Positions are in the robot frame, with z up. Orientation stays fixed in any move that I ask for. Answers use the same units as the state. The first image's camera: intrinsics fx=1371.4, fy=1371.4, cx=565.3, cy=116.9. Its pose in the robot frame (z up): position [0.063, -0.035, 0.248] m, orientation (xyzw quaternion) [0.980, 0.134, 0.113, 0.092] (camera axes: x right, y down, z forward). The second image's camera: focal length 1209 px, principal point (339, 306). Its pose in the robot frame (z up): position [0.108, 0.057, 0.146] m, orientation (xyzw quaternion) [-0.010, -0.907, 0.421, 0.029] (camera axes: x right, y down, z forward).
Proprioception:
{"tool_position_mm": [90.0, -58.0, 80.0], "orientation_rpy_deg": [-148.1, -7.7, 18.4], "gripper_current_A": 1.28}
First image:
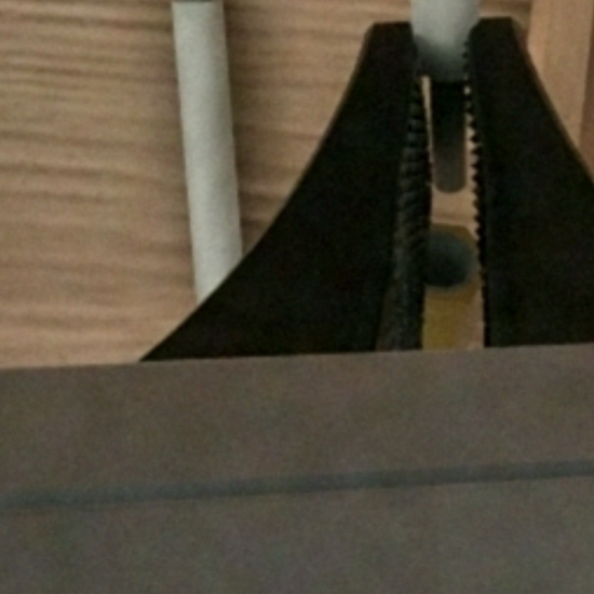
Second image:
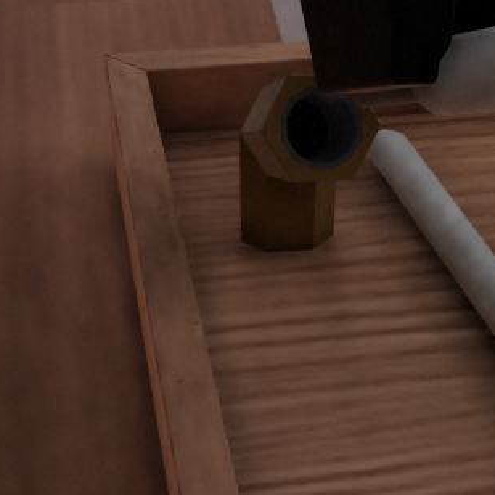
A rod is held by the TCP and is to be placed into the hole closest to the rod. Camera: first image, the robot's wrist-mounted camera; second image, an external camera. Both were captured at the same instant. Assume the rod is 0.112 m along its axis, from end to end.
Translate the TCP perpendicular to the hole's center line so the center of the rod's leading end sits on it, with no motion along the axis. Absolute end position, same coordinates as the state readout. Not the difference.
[92.4, -55.4, 76.3]
